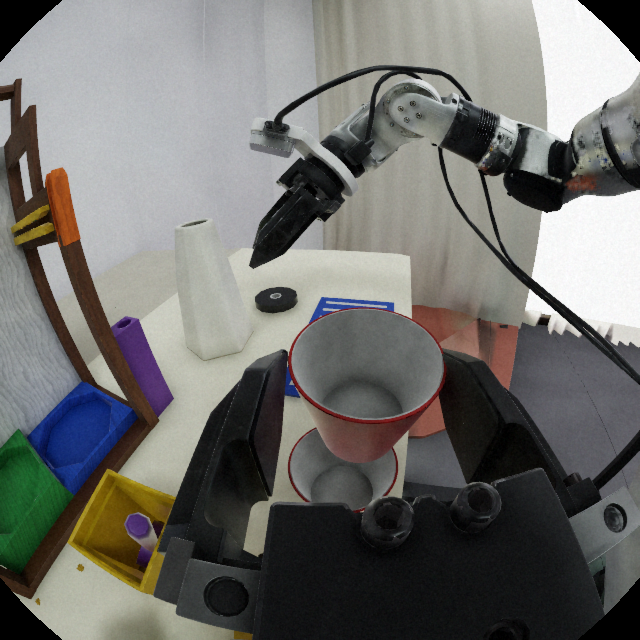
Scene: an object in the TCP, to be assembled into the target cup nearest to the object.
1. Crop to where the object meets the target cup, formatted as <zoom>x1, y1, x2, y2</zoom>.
<zoom>170, 260, 450, 540</zoom>
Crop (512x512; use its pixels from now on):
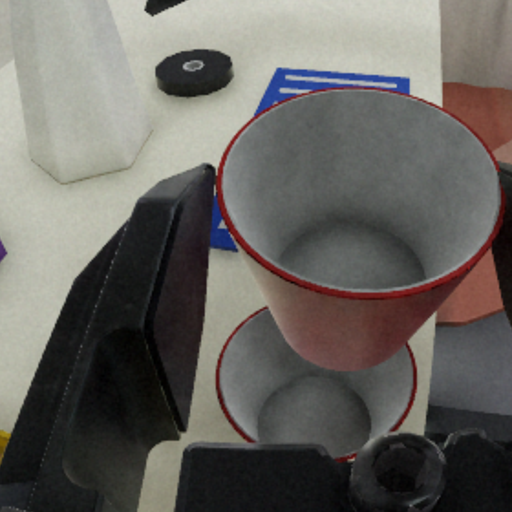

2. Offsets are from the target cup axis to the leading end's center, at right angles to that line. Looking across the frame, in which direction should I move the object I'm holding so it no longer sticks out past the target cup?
To the left.

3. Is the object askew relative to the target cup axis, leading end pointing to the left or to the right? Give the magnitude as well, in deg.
Left, 0.9°

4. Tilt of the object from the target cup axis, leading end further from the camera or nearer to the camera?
Further

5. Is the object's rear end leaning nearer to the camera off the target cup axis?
Yes

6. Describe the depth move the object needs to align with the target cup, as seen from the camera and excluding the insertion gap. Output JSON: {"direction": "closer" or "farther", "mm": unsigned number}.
{"direction": "closer", "mm": 10.2}

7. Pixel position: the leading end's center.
x=346, y=309

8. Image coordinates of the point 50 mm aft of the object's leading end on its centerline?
x=363, y=171

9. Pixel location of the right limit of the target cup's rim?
x=411, y=375

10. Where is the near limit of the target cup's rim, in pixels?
x=307, y=458

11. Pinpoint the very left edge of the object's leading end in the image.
x=276, y=304

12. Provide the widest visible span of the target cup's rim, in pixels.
189 px

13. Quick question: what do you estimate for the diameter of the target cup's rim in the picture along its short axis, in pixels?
159 px

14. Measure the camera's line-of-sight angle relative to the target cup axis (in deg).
29.3°

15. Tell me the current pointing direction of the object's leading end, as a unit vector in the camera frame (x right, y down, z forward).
[0.04, 0.79, 0.62]

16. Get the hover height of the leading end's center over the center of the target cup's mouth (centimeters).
1.57 cm

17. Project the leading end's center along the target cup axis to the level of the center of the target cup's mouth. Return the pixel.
x=342, y=341
